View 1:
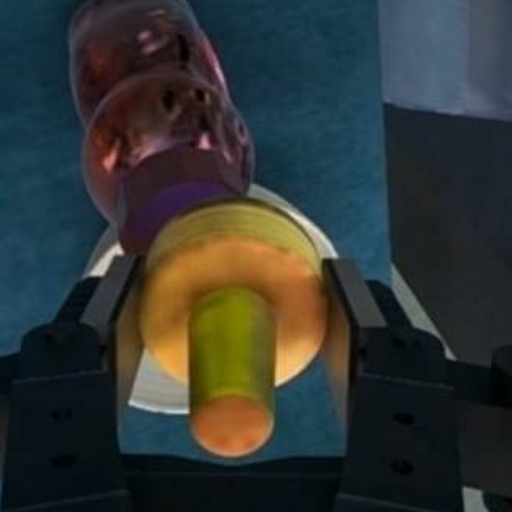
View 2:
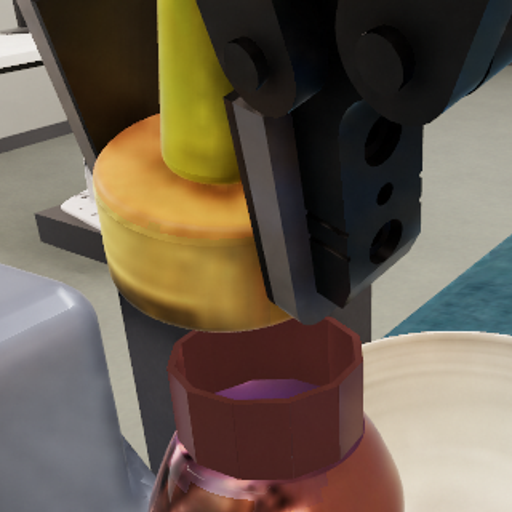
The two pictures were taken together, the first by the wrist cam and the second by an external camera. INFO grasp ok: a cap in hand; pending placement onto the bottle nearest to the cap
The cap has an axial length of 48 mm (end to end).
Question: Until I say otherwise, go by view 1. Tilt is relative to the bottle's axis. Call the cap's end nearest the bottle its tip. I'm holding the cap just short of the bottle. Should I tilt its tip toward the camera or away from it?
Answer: Toward the camera.
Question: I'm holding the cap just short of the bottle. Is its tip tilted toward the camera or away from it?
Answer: Away from the camera.
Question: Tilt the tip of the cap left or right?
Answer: Left
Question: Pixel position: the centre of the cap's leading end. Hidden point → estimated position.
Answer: (233, 270)
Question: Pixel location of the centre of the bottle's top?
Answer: (189, 234)
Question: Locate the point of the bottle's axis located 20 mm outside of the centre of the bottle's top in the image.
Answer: (203, 287)
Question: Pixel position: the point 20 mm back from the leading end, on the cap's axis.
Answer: (232, 323)
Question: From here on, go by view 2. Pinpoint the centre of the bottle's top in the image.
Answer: (264, 351)
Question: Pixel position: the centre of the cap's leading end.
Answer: (227, 258)
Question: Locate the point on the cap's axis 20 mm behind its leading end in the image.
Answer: (222, 153)
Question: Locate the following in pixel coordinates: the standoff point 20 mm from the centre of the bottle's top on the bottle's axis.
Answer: (256, 244)
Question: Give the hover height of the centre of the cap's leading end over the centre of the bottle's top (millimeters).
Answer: 15.7
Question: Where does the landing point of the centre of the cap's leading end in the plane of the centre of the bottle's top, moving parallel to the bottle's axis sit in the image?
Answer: (235, 338)
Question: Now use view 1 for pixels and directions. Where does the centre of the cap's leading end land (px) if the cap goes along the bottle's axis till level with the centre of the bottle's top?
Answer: (219, 230)
